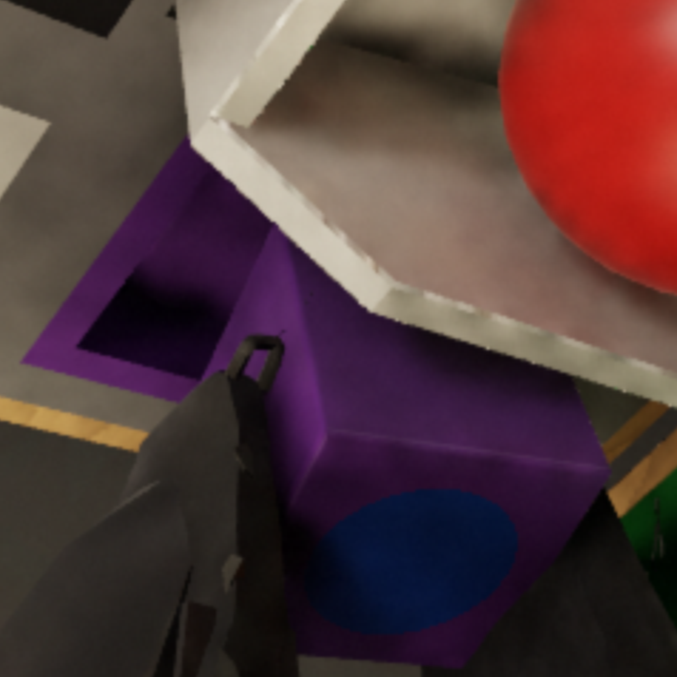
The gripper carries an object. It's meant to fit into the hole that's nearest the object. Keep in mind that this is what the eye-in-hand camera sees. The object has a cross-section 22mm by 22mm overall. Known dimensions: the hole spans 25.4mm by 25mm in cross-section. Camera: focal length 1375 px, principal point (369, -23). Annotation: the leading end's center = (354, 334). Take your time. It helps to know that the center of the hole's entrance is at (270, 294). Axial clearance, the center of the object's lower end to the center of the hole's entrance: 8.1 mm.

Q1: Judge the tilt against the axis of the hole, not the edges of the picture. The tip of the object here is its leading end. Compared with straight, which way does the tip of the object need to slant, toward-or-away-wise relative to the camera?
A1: Toward the camera
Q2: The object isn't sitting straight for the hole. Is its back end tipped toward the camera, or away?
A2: Toward
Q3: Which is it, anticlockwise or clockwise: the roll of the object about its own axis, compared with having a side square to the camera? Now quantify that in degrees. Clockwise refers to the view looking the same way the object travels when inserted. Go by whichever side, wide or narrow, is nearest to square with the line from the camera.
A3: clockwise, 33 degrees
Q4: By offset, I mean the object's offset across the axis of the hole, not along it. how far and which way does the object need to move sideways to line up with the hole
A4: 6 mm left
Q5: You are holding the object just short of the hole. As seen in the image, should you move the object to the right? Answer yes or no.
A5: No
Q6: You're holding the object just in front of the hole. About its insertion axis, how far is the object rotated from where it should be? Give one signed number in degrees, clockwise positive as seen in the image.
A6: -11°
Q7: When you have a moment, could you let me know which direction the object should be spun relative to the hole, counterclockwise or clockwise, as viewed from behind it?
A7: Clockwise
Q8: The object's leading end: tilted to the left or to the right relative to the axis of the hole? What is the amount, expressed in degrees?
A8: left, 1 degree
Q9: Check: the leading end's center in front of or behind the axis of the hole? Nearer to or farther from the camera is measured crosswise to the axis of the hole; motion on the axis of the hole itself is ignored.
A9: in front
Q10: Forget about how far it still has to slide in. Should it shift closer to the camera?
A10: No
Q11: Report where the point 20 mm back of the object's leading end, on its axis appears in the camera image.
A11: (405, 539)
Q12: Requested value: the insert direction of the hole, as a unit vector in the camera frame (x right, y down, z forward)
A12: [-0.18, -0.58, 0.79]
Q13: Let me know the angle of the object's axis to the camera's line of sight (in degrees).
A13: 46 degrees
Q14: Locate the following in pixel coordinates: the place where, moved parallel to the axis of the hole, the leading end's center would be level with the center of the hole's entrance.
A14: (338, 261)
